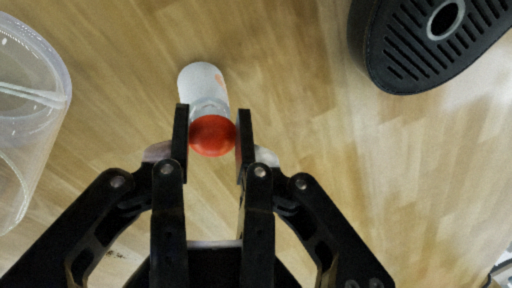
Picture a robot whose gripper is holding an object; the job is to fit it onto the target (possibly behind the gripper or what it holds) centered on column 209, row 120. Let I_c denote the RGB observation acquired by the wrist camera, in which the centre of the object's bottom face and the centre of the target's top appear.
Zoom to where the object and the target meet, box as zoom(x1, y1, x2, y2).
zoom(170, 80, 270, 180)
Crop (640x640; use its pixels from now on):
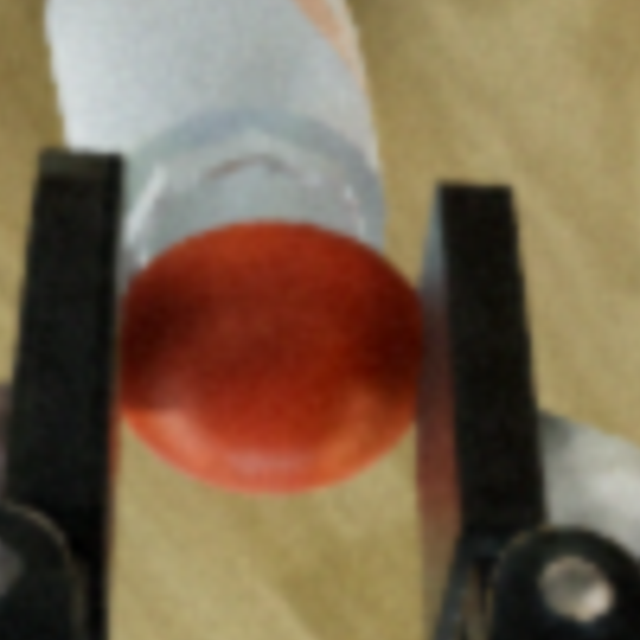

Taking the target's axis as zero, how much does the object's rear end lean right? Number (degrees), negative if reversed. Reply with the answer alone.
-7

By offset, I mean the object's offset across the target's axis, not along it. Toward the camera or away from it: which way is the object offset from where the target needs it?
Away

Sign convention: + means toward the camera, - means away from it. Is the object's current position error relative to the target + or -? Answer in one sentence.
The error is -.

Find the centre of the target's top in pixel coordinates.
(250, 258)

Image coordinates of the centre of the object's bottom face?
(272, 346)

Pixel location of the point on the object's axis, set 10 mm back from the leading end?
(273, 418)

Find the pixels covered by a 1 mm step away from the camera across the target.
8.5

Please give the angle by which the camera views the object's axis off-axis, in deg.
39

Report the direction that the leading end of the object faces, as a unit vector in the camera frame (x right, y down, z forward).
[-0.13, -0.66, 0.74]

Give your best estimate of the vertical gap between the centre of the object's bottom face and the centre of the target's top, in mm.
12

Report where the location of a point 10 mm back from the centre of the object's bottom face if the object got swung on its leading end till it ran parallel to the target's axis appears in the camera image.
(287, 415)

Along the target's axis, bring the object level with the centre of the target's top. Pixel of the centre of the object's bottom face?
(256, 272)
